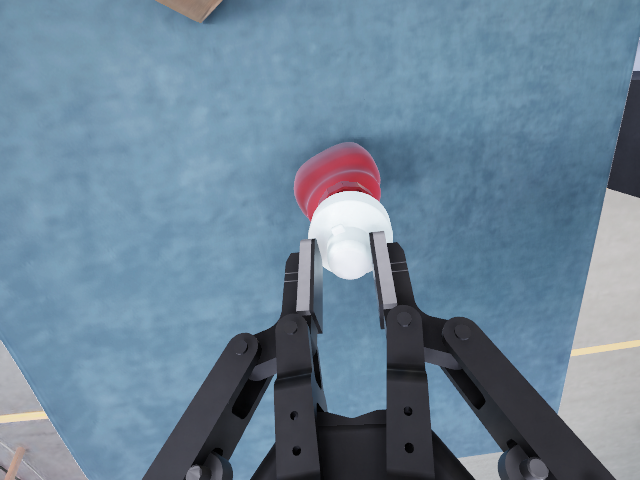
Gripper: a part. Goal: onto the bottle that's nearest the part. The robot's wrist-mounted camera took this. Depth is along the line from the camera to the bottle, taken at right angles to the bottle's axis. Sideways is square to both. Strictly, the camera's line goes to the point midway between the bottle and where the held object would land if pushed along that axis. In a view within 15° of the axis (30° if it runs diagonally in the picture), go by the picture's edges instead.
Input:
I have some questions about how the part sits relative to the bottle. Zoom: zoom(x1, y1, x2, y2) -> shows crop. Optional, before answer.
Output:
zoom(270, 140, 400, 270)
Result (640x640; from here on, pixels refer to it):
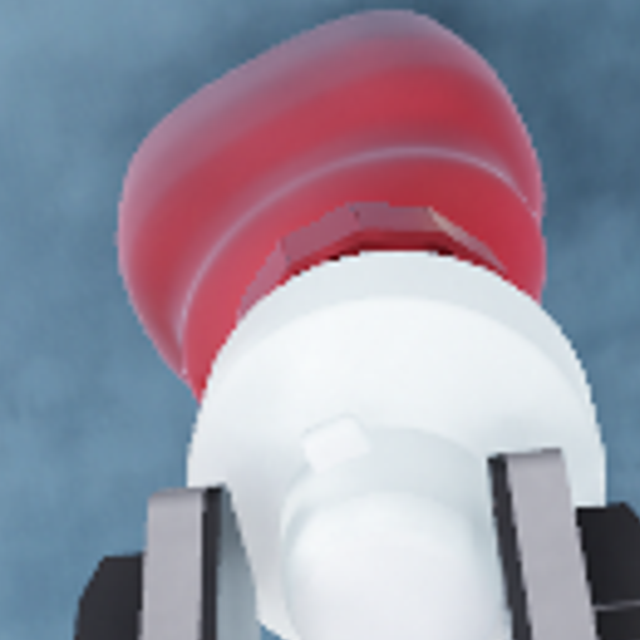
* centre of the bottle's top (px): (389, 376)
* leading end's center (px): (395, 434)
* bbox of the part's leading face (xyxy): [202, 249, 591, 601]
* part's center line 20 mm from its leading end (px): (393, 522)
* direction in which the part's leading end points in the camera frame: [0.09, -0.46, 0.88]
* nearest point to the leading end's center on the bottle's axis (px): (413, 436)
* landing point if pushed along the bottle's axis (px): (373, 374)
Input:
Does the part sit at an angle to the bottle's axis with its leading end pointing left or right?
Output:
right
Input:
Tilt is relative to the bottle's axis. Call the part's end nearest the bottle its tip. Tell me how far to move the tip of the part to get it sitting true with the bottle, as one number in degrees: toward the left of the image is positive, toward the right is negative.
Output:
9°
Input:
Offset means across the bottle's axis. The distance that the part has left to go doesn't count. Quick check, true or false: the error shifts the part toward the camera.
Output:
True
